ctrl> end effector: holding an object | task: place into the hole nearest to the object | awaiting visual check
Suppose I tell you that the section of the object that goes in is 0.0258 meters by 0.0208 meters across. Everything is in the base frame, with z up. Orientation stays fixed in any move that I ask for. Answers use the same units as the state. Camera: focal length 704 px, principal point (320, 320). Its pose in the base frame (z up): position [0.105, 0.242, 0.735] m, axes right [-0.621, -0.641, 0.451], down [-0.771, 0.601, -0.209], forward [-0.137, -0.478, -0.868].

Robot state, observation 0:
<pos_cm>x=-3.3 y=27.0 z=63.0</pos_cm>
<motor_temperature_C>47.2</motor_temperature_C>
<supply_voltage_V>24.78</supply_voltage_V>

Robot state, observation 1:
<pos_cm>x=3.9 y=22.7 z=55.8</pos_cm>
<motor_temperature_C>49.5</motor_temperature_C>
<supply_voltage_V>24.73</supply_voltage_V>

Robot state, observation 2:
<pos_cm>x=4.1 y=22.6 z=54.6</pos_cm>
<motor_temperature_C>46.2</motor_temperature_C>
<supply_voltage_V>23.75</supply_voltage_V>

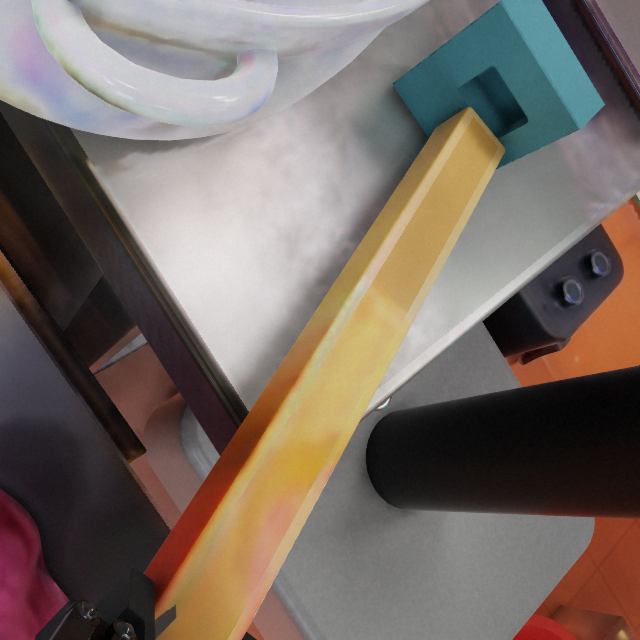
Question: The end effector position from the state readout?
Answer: x=4.1 y=22.6 z=54.6

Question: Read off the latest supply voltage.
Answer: 23.75 V

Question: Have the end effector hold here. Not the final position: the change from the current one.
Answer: x=0.0 y=0.0 z=0.0

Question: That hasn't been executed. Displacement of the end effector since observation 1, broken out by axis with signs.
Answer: x=0.2 y=-0.1 z=-1.2
